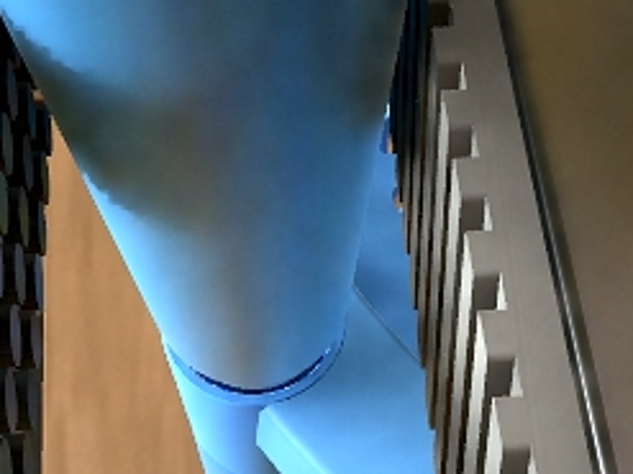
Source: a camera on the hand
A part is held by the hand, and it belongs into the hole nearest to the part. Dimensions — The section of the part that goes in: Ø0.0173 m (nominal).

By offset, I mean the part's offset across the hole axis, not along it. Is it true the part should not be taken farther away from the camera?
No
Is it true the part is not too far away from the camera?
Yes
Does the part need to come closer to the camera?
No.
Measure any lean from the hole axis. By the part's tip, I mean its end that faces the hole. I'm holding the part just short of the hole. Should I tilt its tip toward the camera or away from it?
Toward the camera.
